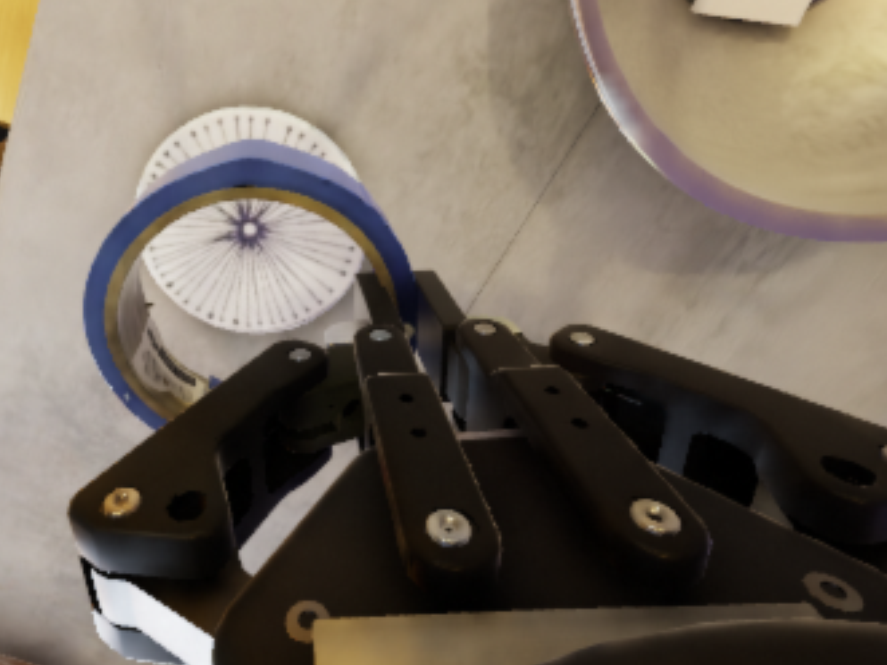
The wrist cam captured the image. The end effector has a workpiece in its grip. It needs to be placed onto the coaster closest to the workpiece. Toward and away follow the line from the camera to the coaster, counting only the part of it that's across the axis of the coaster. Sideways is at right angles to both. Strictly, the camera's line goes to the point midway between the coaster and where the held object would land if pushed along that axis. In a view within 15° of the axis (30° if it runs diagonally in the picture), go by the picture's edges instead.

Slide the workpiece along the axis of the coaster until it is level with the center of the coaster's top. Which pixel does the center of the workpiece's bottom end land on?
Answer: x=278, y=221

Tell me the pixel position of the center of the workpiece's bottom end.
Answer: x=257, y=287

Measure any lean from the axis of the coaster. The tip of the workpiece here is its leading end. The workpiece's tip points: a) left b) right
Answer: a

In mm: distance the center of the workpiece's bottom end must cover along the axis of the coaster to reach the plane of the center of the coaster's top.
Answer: Hard to tell at this size: probably 50 to 76 mm. A closer look would settle it.

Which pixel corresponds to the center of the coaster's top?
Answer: x=249, y=230

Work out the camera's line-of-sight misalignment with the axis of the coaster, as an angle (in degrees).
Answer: 21°

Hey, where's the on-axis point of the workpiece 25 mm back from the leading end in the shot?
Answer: x=254, y=326

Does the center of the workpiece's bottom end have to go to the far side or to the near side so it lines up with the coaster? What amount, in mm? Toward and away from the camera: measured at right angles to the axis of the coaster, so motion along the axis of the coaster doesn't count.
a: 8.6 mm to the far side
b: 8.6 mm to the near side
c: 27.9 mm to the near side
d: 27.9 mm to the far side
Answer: a

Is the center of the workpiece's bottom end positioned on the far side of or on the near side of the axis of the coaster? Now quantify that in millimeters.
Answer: near side, 8.6 mm

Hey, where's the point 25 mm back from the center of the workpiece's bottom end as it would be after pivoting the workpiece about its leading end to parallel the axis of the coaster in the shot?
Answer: x=245, y=324
